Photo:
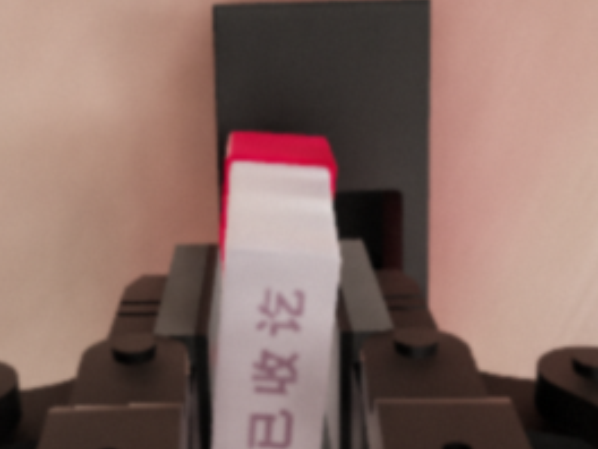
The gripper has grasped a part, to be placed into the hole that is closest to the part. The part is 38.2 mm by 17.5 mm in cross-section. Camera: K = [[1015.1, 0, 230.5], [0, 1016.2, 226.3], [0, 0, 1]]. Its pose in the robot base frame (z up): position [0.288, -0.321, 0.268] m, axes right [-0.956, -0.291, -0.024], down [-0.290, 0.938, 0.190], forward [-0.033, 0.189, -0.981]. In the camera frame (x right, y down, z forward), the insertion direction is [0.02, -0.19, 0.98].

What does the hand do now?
Tilt the part's tail end 5° up in the image, pivoting on its leading end. Twist it 6° counterclockwise, as seen from its tail end. Move the part 15.0 mm right and 12.2 mm down in the image. Then push it straight in.
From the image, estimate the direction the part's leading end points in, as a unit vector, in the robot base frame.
[0.02, -0.08, -1.00]
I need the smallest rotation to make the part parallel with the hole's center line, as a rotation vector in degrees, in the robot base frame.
[4, 1, 0]
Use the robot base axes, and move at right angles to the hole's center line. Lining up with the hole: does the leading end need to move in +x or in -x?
-x
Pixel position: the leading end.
(269, 236)
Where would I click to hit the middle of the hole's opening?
(349, 297)
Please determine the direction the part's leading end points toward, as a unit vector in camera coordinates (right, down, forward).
[0.03, -0.27, 0.96]
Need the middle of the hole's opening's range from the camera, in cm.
19.1 cm
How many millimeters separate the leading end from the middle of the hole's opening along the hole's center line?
3.4 mm
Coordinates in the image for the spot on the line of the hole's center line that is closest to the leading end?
(351, 302)
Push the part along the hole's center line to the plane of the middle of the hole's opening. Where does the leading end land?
(269, 232)
